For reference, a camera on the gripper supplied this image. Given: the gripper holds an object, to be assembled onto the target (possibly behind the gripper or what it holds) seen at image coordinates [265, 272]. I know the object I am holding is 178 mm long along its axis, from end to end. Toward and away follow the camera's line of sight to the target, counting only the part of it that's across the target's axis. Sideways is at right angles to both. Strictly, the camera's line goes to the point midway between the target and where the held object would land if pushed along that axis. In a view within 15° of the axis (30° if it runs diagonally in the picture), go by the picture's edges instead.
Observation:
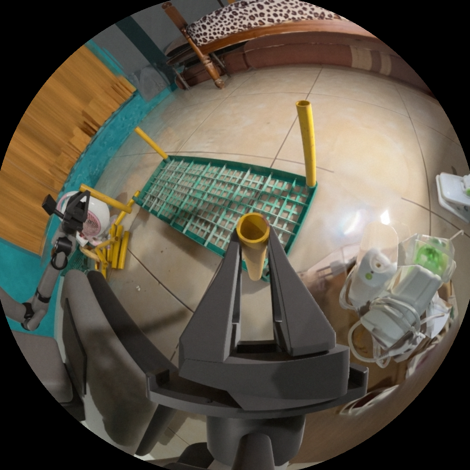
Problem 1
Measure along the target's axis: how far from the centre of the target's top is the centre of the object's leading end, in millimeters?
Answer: Hard to tell when looking along the axis: roughly 0 to 12 mm. A side view would settle it.
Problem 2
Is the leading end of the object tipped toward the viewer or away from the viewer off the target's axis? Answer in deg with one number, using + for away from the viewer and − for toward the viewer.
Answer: 12.9
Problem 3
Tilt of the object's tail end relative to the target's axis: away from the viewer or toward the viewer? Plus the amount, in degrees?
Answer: toward, 12.9 degrees
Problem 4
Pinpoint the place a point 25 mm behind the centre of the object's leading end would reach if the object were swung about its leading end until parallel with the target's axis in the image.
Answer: (250, 272)
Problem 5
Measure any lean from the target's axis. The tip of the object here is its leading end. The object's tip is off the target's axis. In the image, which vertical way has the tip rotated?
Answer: Down
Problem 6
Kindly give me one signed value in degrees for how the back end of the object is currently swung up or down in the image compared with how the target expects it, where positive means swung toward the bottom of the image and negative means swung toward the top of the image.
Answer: -8.8°
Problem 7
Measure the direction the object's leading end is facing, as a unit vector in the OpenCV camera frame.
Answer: [0.12, 0.38, 0.92]
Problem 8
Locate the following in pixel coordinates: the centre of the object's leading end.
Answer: (255, 274)
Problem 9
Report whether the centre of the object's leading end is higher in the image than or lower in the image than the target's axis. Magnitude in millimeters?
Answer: lower, 10 mm
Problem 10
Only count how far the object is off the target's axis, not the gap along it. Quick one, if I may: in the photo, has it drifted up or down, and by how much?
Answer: Down, 10 mm
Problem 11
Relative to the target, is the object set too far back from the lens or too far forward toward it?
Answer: Too far back from the lens, 13 mm.
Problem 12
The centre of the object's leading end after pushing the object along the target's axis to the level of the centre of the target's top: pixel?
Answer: (256, 275)
